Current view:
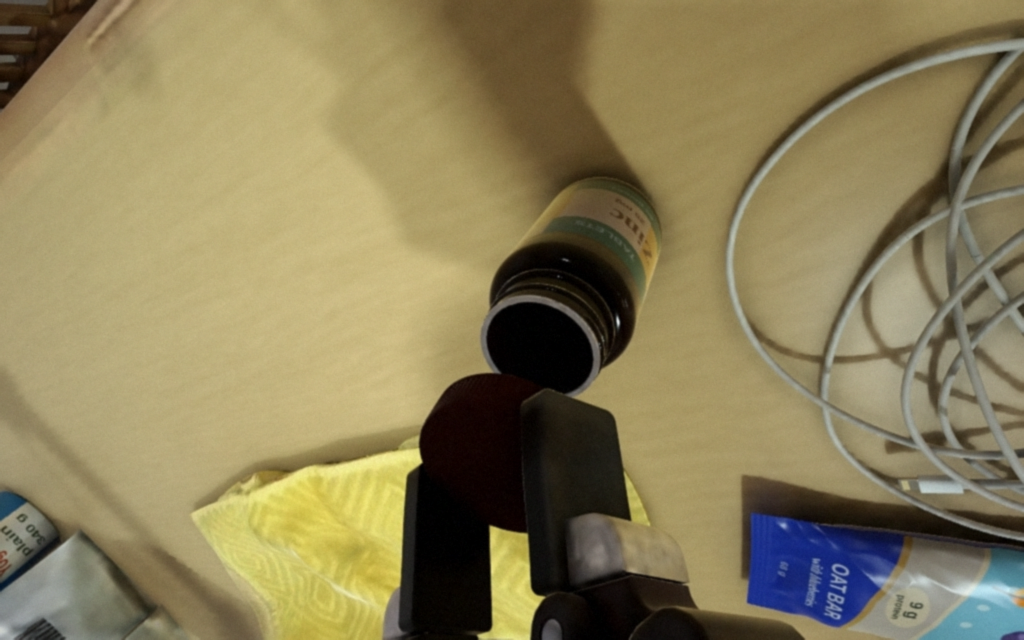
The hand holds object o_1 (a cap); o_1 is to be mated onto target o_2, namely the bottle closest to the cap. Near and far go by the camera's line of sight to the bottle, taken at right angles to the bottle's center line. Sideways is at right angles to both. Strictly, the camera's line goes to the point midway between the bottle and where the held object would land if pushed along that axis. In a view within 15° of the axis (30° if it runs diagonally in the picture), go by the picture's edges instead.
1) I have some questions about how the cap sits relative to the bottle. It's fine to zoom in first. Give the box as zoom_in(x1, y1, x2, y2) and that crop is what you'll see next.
zoom_in(250, 230, 640, 620)
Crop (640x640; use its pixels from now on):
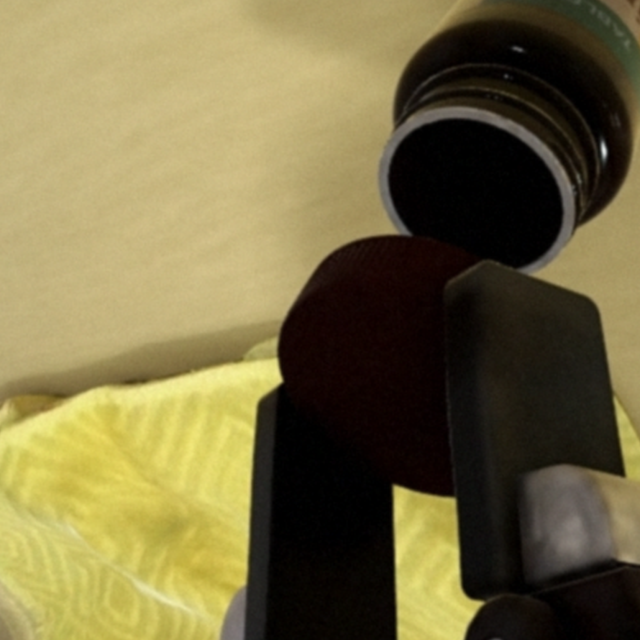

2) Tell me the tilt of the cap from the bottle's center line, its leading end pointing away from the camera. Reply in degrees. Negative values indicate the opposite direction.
-0.9

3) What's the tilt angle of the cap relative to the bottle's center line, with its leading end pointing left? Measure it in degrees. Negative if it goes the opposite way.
-0.4

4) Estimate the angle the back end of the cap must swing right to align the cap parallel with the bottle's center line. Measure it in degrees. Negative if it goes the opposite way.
0.4

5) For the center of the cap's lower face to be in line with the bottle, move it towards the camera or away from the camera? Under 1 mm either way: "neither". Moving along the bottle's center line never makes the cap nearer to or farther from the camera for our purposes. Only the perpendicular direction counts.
Towards

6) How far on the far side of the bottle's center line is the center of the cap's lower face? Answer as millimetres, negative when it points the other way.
4.3

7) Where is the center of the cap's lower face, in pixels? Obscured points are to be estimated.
(431, 347)

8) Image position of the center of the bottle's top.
(472, 199)

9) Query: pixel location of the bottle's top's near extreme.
(511, 121)

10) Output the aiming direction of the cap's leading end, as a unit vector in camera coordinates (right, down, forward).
[0.35, -0.52, 0.78]

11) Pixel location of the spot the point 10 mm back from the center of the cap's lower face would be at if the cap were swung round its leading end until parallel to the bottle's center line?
(406, 395)

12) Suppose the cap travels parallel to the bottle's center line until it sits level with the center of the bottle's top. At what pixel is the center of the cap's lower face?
(489, 230)
